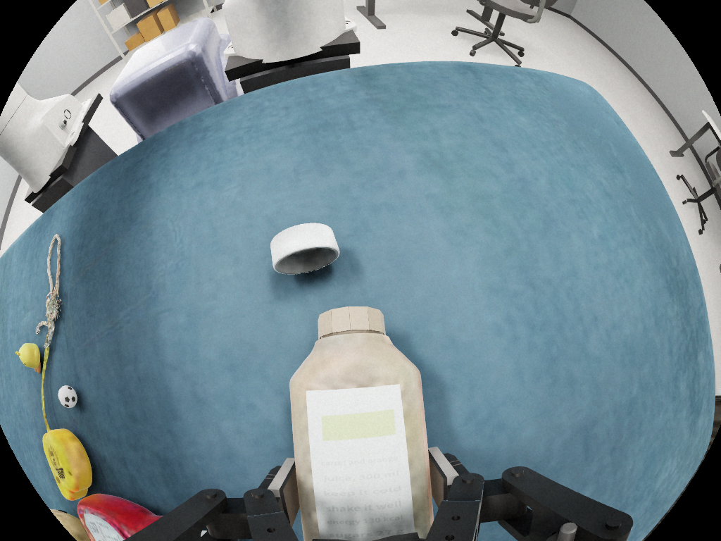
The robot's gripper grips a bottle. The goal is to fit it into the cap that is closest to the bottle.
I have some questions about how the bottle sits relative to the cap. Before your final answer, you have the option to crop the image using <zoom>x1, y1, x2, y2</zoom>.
<zoom>180, 121, 600, 541</zoom>
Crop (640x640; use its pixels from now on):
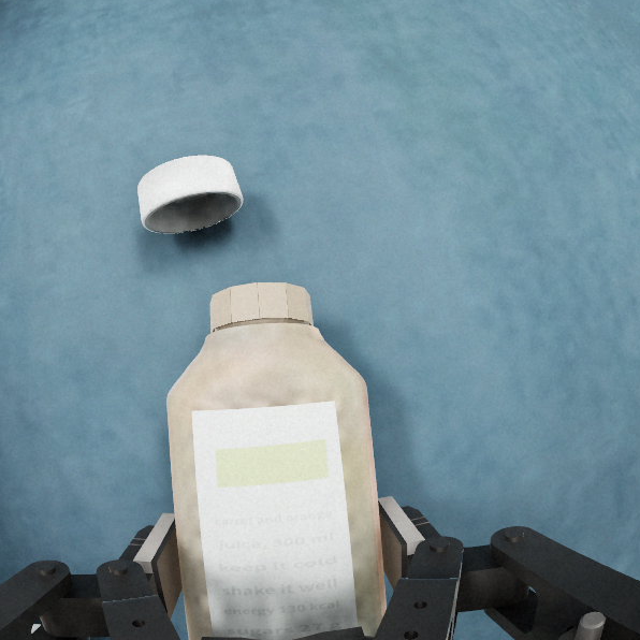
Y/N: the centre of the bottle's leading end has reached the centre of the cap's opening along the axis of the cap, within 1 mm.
no
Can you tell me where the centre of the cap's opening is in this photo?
(193, 214)
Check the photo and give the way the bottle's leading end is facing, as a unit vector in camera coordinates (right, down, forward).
[-0.08, -0.88, 0.47]
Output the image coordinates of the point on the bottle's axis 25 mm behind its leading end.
(265, 369)
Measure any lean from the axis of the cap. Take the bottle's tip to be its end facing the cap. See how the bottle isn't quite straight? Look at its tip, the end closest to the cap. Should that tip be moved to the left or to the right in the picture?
Left
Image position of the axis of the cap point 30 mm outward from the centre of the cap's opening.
(211, 286)
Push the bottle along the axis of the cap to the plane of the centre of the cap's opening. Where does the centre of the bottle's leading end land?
(230, 197)
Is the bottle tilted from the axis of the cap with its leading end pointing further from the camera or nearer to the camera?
further
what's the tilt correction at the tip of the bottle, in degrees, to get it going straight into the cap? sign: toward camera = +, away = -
+11°
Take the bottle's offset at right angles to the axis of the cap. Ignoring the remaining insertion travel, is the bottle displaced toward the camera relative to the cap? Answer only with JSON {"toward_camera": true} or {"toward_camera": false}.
{"toward_camera": true}
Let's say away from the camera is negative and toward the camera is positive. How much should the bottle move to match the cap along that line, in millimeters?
-8.0 mm
